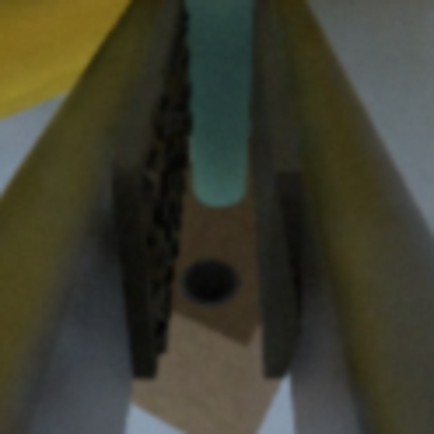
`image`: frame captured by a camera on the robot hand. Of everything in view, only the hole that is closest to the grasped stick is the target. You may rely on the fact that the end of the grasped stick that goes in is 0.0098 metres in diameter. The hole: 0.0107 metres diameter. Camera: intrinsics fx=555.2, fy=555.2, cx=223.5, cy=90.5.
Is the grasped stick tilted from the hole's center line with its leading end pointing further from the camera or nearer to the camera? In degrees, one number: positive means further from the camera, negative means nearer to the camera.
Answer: 2
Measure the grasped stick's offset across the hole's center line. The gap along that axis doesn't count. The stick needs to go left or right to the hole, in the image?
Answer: Left
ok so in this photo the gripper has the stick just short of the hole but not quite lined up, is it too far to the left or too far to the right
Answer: too far to the right
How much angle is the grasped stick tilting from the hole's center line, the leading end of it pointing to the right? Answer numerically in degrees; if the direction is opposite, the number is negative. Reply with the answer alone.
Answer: 1
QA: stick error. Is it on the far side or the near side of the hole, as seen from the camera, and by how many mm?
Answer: Near side, 9.2 mm
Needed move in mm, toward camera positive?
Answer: -9.2 mm
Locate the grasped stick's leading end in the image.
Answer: (219, 190)
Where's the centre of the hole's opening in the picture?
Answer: (210, 281)
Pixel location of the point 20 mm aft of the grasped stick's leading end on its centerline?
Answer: (219, 91)
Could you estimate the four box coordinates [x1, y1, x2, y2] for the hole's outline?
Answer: [185, 263, 234, 301]
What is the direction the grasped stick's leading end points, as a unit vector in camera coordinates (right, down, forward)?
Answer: [0.00, 0.87, 0.49]
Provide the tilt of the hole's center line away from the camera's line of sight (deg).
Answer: 44°
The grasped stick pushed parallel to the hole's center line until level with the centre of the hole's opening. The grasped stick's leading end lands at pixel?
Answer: (218, 316)
